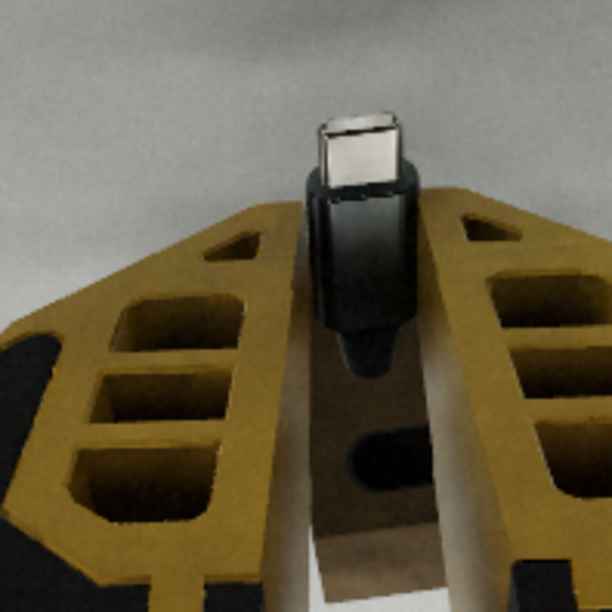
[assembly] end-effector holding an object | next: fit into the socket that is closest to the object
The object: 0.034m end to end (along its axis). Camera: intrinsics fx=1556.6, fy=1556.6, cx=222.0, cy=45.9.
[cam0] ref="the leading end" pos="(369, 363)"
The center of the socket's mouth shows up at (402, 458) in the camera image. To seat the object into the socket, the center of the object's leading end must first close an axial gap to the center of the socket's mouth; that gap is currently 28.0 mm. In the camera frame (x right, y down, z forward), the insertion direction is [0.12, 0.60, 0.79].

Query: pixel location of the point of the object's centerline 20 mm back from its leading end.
(364, 230)
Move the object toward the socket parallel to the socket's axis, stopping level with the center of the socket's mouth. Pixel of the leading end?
(378, 463)
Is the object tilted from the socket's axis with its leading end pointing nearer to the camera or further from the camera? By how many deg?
nearer, 16°
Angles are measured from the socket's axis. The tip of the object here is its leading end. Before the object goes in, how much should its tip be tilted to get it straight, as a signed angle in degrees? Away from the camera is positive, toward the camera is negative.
+16°
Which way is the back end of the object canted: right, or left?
It's canted right.
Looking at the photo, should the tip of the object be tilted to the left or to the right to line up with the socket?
To the right.
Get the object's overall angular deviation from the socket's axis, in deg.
16°
